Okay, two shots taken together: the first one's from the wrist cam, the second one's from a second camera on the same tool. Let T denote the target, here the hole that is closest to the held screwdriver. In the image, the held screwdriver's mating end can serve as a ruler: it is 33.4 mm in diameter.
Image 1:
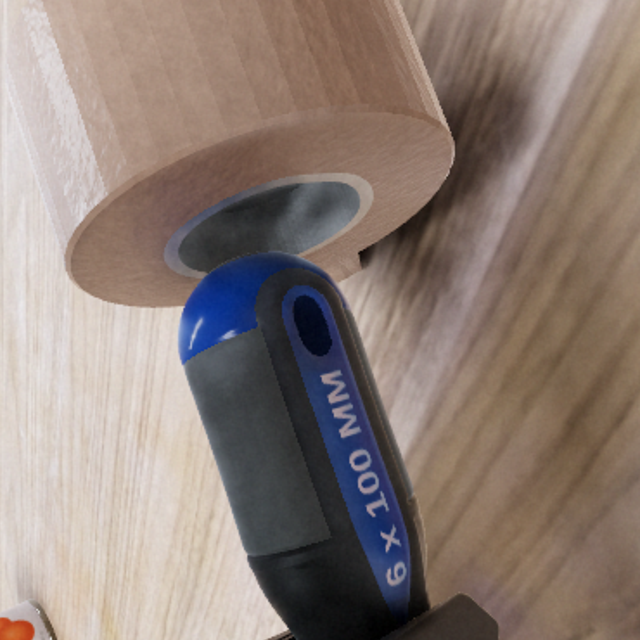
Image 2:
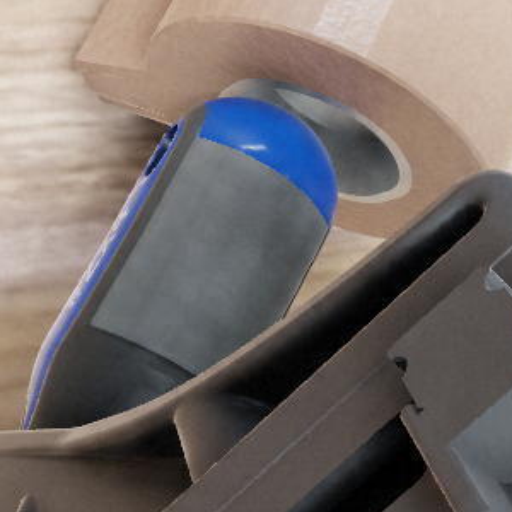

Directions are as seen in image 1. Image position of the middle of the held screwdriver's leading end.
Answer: [243, 263]
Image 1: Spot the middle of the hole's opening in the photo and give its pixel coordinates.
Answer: [272, 232]
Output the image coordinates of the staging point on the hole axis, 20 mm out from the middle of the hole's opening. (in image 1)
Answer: [308, 333]
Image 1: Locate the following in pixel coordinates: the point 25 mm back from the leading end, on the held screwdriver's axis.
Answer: [285, 385]
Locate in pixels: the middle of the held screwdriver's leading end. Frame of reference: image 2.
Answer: [280, 121]
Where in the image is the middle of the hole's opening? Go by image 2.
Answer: [314, 144]
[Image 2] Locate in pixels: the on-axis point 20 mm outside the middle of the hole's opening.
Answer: [271, 234]
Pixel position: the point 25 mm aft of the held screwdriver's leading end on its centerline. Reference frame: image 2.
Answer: [219, 235]
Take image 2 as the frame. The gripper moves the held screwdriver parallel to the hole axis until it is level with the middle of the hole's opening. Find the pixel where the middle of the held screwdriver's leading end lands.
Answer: [284, 114]
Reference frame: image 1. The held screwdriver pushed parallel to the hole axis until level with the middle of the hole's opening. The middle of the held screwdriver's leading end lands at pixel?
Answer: [240, 255]
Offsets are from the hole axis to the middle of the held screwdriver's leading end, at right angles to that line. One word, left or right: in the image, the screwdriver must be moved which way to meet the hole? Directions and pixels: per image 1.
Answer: right
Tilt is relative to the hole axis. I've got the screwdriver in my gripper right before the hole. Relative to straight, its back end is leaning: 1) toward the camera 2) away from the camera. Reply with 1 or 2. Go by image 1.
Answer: 2
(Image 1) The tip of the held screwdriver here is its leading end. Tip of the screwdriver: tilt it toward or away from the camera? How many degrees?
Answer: Away, 2°
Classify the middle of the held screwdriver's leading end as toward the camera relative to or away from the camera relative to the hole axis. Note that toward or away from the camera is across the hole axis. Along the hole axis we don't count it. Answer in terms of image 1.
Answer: away
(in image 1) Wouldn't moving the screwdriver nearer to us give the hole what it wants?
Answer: Yes
